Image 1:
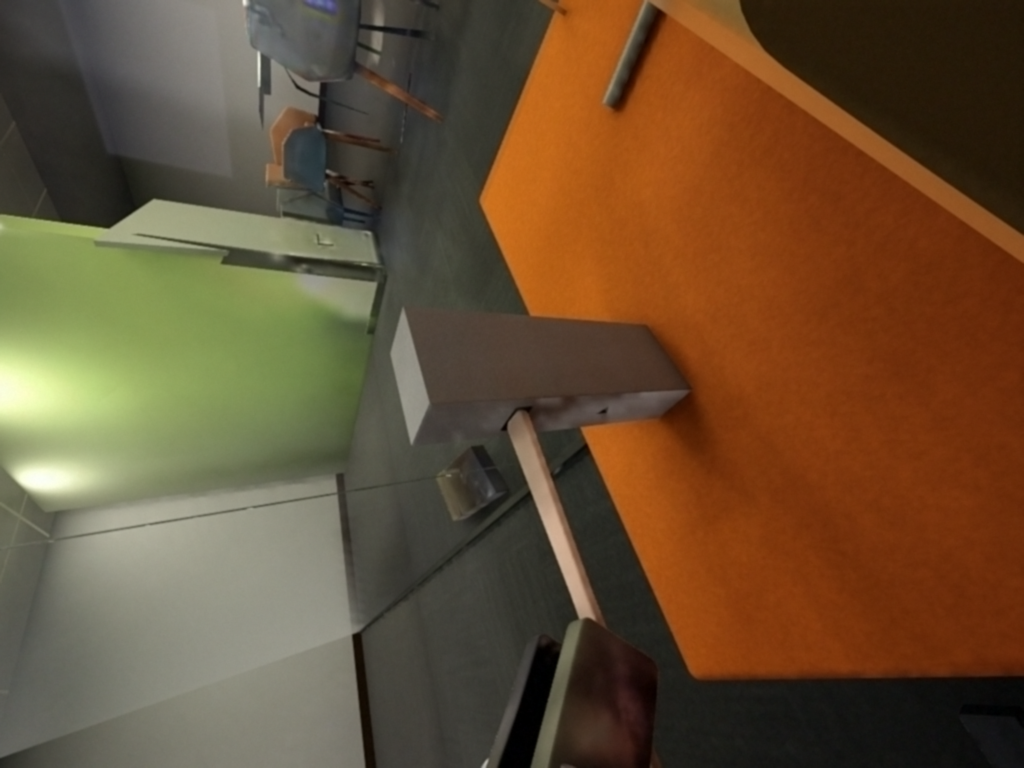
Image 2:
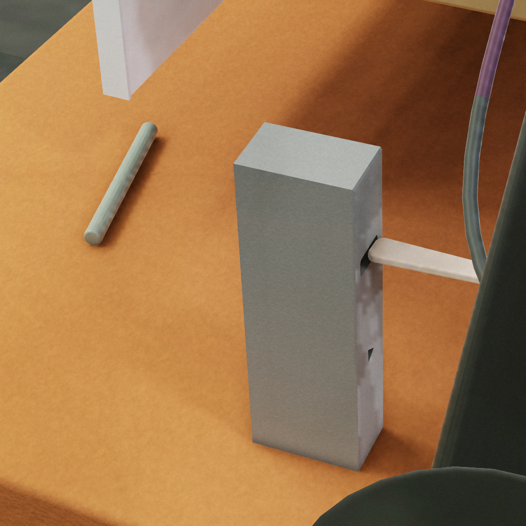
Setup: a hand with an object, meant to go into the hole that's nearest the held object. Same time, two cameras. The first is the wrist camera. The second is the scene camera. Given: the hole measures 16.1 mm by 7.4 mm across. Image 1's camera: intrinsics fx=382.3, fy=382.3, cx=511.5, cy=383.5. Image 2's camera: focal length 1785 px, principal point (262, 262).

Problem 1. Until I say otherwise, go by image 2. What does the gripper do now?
Turn the object 3° anticlockwise, as seen from its rear end. Move the object 3 mm toward the bottom of the picture. Then guide it straight in.
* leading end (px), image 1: (515, 416)
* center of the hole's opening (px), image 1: (516, 418)
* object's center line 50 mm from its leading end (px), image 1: (568, 558)
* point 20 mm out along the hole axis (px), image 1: (535, 468)
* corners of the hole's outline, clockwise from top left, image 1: (516, 407), (533, 406), (515, 429), (499, 431)
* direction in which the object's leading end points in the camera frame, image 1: [-0.31, -0.80, 0.51]
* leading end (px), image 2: (371, 248)
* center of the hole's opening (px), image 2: (368, 255)
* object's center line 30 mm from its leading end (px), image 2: (455, 267)
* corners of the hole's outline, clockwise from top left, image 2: (377, 233), (377, 250), (360, 278), (360, 261)
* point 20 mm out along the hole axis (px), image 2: (425, 269)
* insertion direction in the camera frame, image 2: [-0.91, -0.22, 0.34]
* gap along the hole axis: 0 mm
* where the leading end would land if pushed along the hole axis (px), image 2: (371, 248)
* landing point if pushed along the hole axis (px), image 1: (515, 415)
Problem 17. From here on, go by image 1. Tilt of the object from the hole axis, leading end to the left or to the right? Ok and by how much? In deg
right, 1°
